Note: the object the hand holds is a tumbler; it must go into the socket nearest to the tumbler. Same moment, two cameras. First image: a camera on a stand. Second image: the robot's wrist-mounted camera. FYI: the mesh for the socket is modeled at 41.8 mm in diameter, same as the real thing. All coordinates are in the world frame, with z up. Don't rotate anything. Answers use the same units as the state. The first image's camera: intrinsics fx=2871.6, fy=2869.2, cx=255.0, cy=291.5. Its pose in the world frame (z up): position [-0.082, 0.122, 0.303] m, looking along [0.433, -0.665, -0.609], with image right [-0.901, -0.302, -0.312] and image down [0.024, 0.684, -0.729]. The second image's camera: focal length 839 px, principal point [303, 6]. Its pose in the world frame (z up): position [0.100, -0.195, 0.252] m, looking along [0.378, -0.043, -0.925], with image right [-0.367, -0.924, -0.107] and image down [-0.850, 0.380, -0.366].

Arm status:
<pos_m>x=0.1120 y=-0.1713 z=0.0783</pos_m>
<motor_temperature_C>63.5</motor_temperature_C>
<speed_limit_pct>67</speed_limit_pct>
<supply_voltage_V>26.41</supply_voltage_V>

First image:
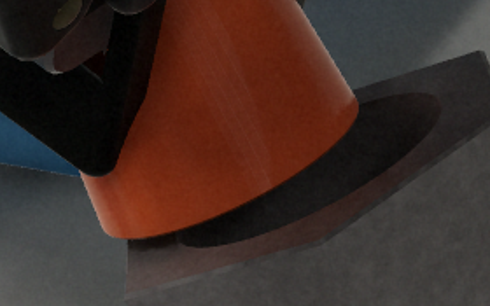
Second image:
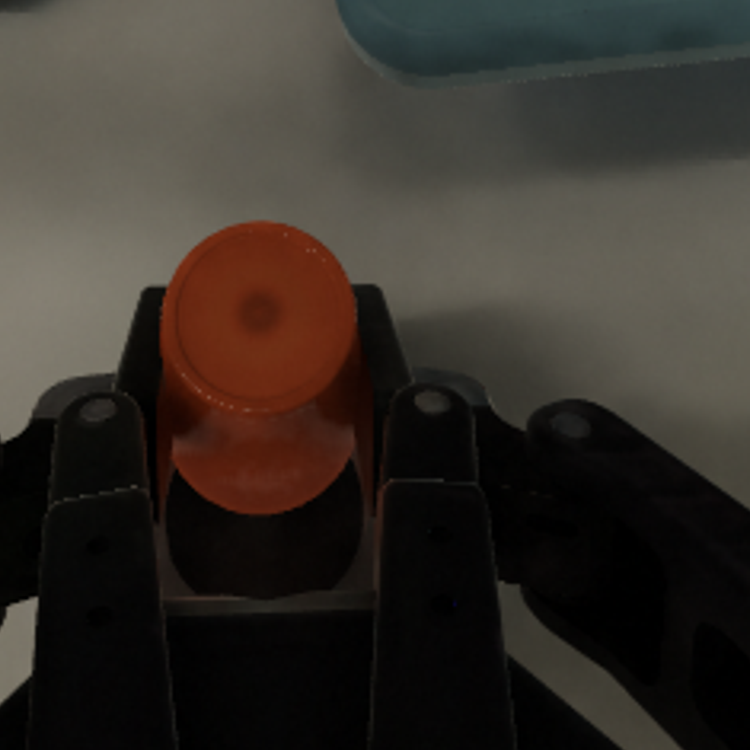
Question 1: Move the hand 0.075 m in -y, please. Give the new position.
x=0.1120 y=-0.2463 z=0.0783
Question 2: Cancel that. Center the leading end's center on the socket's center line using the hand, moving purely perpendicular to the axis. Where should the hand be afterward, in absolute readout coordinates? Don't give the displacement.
x=0.0980 y=-0.1672 z=0.0832
